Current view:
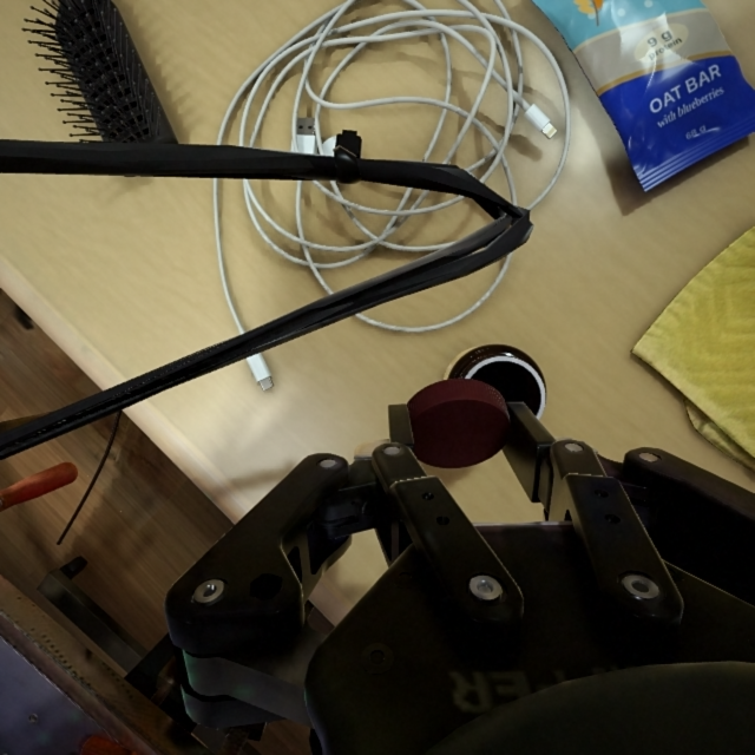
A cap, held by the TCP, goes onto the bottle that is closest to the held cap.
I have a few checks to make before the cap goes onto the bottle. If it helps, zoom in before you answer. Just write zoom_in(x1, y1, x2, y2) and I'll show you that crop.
zoom_in(360, 240, 680, 560)
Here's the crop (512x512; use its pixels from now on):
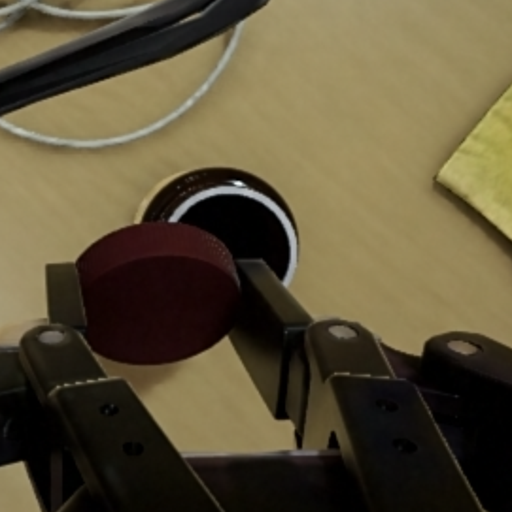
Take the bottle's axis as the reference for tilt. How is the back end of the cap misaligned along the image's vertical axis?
Tilted down
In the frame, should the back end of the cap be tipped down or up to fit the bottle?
up
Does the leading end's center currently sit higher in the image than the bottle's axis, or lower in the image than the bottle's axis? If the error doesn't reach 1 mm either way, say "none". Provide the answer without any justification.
lower
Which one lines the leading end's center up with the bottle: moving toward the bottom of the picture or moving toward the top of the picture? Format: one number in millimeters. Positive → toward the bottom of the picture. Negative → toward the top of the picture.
-6.3
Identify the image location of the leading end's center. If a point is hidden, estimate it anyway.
(150, 282)
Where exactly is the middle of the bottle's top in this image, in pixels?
(228, 253)
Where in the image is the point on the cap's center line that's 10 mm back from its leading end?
(156, 313)
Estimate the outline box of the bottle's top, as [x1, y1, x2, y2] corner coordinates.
[160, 186, 297, 319]
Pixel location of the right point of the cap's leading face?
(233, 277)
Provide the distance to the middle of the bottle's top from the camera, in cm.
18.7 cm
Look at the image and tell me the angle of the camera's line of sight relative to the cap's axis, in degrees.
47 degrees
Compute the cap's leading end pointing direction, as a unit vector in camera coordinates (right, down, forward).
[-0.01, -0.66, 0.75]
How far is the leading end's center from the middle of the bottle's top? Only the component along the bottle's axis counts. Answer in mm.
Unclear when looking along the axis: probably 0 to 17 mm. A look from the side would help.
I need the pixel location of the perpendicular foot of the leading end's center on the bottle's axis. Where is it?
(236, 258)
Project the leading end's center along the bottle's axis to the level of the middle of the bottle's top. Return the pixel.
(148, 275)
